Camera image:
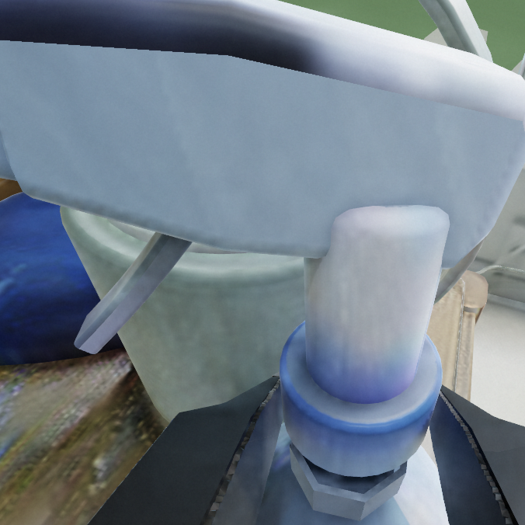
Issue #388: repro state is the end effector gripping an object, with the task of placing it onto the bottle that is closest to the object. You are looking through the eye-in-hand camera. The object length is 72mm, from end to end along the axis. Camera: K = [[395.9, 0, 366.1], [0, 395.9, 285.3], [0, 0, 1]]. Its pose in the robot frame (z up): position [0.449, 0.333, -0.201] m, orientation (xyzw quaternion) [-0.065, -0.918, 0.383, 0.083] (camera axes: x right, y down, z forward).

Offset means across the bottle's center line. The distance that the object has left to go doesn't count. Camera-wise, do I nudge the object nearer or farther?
nearer
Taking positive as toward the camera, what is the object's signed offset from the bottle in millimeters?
-5.5 mm
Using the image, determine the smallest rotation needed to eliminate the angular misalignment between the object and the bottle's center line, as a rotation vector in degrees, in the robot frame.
[-6, 0, 0]
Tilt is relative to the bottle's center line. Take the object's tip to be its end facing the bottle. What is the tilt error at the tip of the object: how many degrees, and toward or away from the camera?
5° toward the camera
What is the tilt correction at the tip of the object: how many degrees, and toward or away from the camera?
5° away from the camera
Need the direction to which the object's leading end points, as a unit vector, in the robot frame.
[-0.01, 0.10, -1.00]
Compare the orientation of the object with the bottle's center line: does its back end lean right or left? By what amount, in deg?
2° left
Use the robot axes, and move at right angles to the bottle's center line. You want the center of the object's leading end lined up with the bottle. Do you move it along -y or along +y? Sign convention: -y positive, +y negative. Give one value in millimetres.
-5.3
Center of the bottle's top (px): [352, 436]
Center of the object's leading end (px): [357, 404]
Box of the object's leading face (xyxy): [283, 350, 429, 476]
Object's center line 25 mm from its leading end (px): [365, 323]
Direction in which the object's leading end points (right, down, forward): [-0.08, 0.78, 0.62]
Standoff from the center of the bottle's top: 4.0 mm
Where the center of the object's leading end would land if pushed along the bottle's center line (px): [355, 412]
